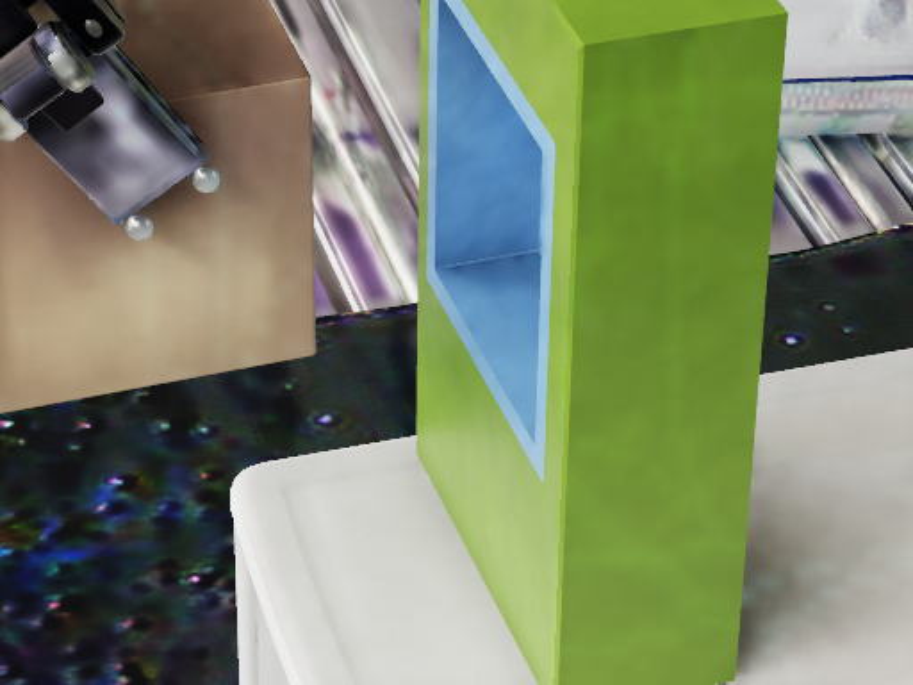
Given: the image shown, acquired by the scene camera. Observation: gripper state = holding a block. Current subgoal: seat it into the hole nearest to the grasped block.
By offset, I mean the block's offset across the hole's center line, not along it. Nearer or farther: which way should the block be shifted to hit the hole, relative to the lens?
Nearer

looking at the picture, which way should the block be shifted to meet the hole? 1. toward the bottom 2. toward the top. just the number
1
